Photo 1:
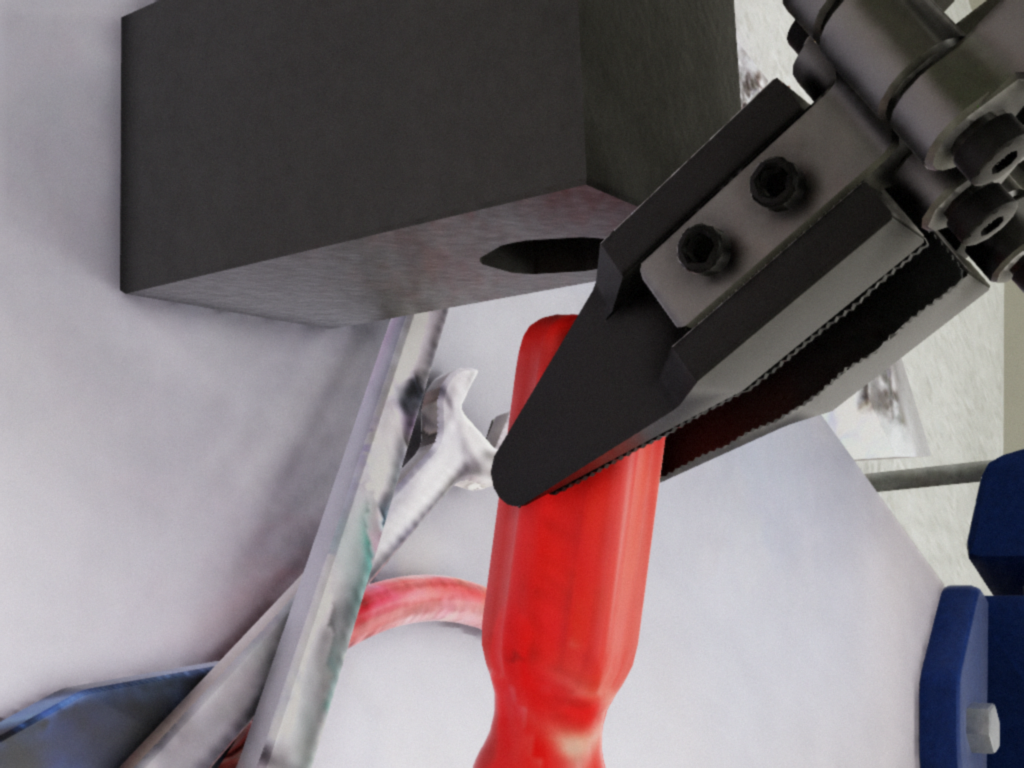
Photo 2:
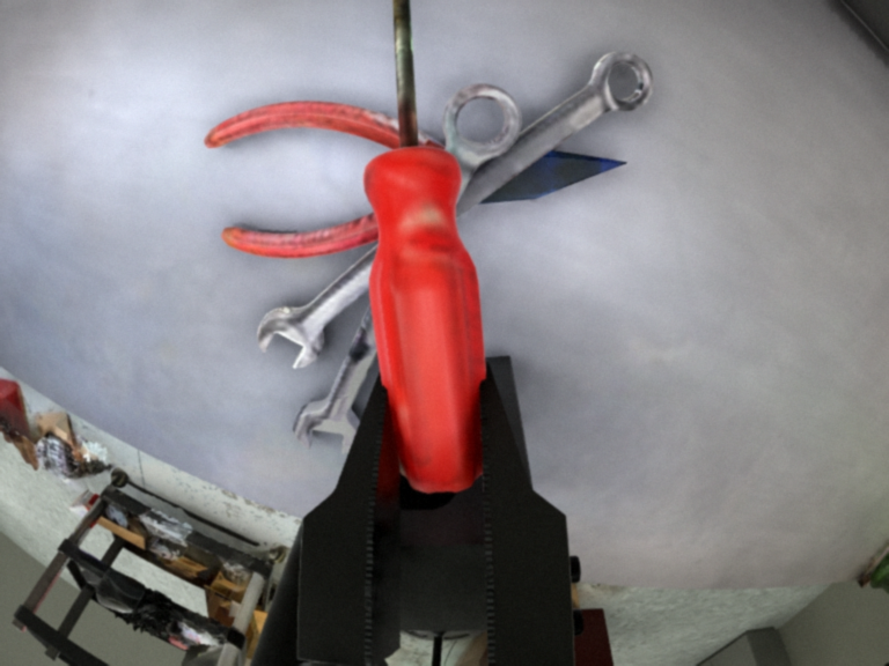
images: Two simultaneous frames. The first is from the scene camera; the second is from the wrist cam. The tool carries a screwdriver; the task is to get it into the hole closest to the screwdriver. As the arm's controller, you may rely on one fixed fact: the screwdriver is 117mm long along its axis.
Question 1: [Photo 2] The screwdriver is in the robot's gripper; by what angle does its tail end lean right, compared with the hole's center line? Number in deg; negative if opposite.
3
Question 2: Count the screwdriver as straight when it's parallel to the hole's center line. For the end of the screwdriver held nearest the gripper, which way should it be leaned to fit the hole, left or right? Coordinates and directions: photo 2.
left
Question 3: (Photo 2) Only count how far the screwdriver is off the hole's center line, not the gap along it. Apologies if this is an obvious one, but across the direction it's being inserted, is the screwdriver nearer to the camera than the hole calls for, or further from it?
nearer
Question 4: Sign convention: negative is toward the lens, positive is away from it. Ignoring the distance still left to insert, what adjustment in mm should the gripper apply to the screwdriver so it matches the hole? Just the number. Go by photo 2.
13
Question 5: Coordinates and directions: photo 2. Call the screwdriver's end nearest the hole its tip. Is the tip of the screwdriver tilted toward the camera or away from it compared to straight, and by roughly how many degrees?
Toward the camera, 12°
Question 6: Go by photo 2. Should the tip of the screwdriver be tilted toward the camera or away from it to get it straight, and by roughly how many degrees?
Away from the camera, 12°
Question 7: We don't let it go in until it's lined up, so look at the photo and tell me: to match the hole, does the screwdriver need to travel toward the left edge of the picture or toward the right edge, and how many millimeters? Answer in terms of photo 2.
Toward the left edge, 5 mm
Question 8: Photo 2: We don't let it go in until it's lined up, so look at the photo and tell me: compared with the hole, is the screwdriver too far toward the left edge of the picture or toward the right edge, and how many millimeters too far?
Toward the right edge, 5 mm
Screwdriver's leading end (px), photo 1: (602,318)
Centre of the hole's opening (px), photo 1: (556,256)
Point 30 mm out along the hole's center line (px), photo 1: (565,461)
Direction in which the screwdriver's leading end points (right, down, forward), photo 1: [0.14, -0.99, 0.00]
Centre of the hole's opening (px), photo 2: (423,479)
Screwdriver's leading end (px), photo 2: (445,477)
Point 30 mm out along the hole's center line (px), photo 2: (404,384)
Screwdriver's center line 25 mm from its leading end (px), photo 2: (433,371)
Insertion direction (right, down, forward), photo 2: [0.11, 0.90, 0.43]
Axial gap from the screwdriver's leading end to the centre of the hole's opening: 12 mm
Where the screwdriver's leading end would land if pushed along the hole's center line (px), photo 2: (450,512)
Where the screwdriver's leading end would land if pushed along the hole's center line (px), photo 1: (598,232)
